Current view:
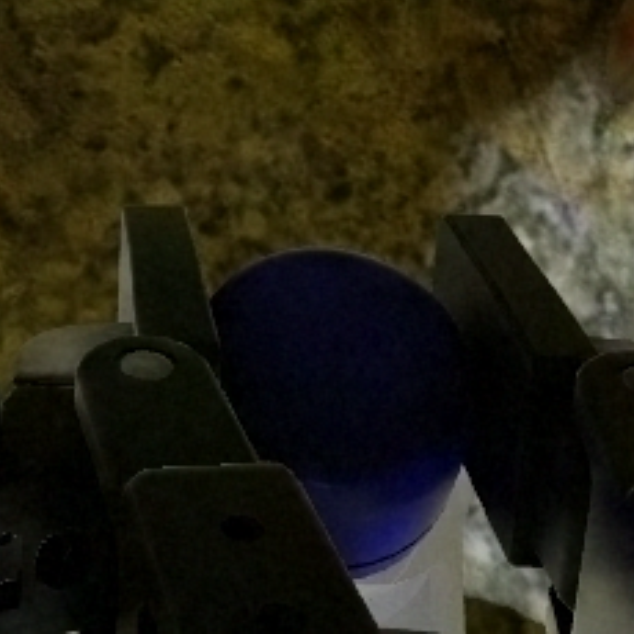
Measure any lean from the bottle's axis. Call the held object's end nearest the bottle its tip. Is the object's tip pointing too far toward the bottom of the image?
Yes

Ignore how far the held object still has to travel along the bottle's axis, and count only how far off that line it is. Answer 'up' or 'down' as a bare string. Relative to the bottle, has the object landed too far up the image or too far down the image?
up

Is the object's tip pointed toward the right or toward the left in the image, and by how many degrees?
Toward the right, 6°

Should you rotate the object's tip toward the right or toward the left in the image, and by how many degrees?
Toward the left, 6°

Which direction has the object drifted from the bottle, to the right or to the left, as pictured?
It has drifted to the left.

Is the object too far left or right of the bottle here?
left
